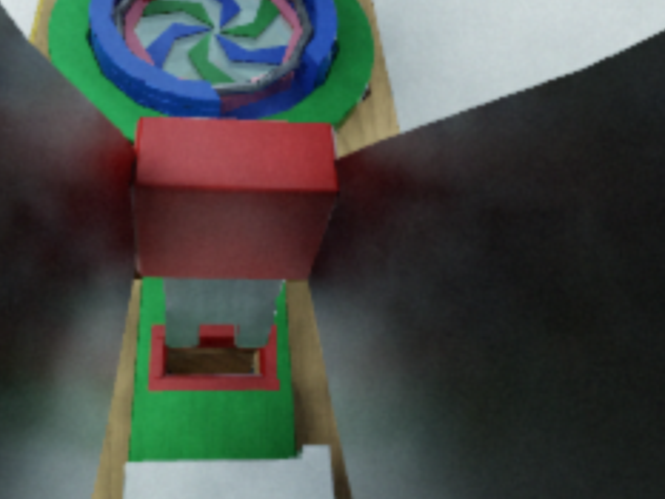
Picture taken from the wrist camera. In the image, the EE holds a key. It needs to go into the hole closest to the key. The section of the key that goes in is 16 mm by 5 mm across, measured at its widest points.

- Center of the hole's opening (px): (214, 356)
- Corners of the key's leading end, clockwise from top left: (171, 330), (258, 330), (259, 350), (170, 350)
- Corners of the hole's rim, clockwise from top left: (166, 338), (261, 338), (262, 374), (164, 375)
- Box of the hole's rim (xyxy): [164, 338, 262, 375]
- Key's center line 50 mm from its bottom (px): (236, 162)
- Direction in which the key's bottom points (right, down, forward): [-0.10, 0.64, 0.76]
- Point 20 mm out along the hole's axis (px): (220, 311)
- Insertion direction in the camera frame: [-0.11, 0.63, 0.77]
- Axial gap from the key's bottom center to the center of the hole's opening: 14 mm
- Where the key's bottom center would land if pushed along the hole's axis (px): (211, 369)
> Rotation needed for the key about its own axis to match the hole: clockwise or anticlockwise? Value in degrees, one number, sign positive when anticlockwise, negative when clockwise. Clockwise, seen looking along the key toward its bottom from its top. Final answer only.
0.6
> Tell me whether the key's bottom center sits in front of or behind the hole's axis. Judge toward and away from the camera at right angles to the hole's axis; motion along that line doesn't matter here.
In front
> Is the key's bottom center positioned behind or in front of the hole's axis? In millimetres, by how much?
In front, 2 mm
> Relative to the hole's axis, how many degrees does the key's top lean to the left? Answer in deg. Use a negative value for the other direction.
0.5
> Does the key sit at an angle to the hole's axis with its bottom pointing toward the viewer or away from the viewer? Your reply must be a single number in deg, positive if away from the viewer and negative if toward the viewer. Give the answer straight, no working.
-0.4
